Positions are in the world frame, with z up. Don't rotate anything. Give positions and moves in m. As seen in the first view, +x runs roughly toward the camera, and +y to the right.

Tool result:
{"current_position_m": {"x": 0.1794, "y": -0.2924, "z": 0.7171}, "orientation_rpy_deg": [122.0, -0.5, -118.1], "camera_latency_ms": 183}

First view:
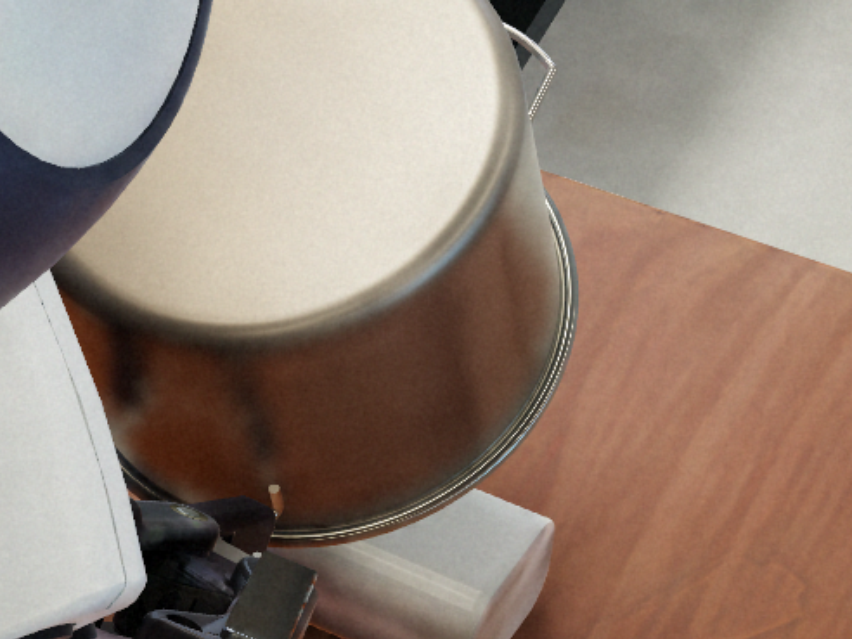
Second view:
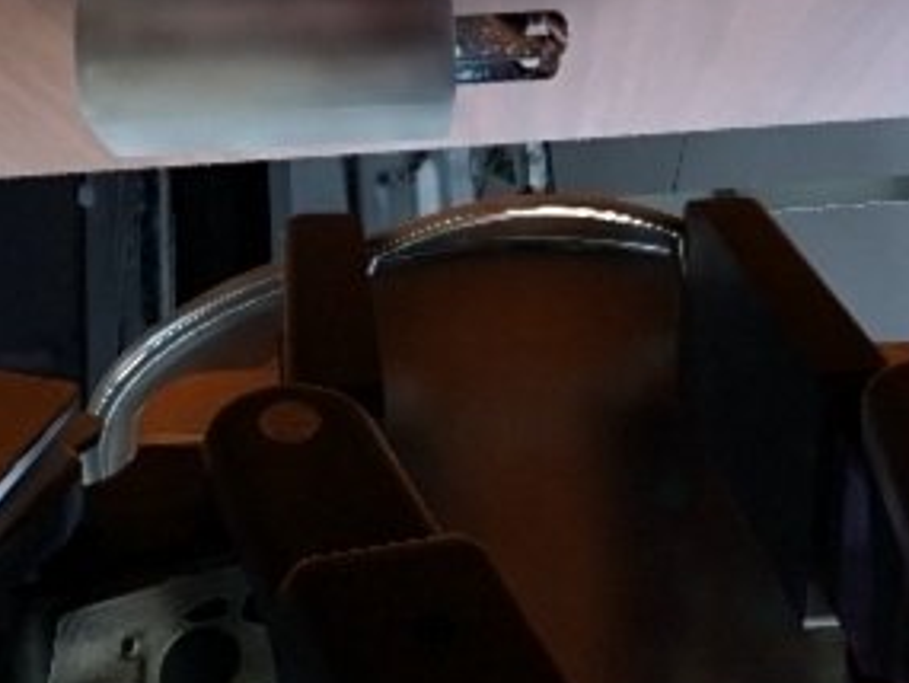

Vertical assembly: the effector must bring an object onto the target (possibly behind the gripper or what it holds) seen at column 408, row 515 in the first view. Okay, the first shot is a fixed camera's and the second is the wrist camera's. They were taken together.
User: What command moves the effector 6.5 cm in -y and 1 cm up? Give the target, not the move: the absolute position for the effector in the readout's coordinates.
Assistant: {"x": 0.1794, "y": -0.3574, "z": 0.7271}
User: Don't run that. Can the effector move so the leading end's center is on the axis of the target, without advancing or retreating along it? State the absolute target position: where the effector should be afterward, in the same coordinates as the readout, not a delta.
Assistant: {"x": 0.1877, "y": -0.2711, "z": 0.7171}
